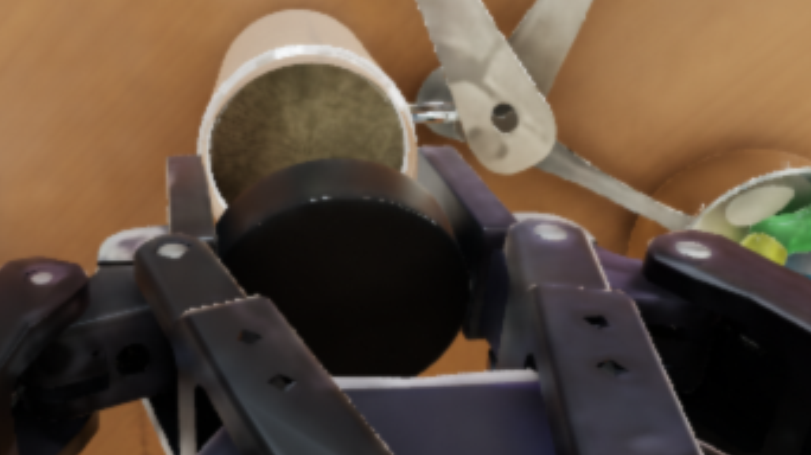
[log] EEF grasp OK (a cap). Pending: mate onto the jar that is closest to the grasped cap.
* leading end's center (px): (328, 264)
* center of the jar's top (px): (306, 156)
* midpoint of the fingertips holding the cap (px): (307, 191)
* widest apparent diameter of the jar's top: 191 px
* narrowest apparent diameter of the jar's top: 180 px
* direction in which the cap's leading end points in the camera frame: [0.00, -0.52, 0.85]
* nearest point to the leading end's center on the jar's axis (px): (310, 183)
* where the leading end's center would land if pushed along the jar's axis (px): (321, 230)
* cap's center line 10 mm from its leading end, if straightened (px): (332, 287)
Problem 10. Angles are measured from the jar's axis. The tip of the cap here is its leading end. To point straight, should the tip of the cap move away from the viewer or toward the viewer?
away
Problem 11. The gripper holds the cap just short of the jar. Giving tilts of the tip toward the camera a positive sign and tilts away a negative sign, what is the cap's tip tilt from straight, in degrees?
+15°
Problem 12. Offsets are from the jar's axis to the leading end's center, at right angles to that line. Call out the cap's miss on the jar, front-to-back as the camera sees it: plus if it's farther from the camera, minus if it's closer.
+16 mm
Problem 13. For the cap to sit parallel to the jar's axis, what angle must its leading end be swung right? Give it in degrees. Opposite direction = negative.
1
